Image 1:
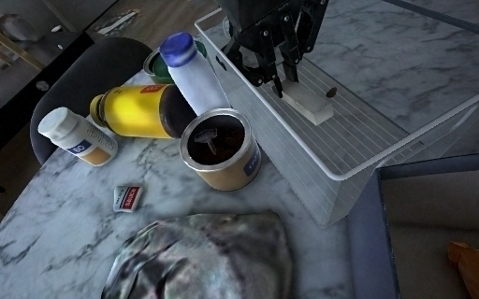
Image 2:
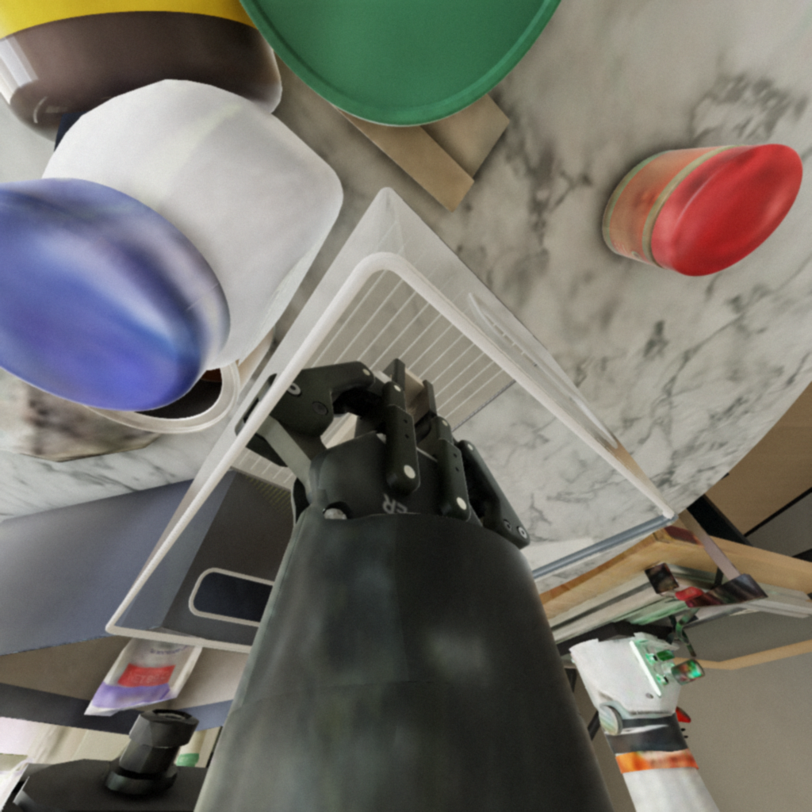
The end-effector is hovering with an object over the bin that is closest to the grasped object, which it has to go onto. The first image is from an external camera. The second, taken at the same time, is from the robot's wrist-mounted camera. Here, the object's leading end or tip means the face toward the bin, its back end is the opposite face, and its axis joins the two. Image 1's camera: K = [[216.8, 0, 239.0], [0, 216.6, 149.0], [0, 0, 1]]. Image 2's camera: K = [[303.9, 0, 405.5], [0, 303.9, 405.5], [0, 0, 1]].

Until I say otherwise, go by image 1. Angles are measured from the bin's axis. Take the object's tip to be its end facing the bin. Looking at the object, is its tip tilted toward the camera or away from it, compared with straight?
toward
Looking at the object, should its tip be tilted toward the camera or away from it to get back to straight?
away
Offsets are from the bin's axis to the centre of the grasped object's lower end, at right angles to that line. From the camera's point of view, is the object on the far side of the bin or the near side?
The far side
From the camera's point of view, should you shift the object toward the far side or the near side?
The near side
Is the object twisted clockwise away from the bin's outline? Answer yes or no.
Yes
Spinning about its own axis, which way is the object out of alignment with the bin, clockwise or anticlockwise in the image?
It's out clockwise.
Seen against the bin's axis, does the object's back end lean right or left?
Left
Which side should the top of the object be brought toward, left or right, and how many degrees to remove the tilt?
Right, 12°
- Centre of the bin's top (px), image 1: (306, 118)
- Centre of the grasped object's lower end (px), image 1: (302, 104)
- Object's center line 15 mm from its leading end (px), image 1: (299, 95)
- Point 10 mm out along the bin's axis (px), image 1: (306, 113)
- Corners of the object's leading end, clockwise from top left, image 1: (278, 95), (292, 87), (334, 115), (316, 126)
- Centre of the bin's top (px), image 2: (359, 411)
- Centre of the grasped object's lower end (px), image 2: (366, 421)
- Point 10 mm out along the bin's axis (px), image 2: (358, 419)
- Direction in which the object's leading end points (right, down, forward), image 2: [-0.15, -0.41, 0.90]
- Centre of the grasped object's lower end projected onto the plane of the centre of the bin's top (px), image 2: (368, 404)
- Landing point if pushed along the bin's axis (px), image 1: (303, 113)
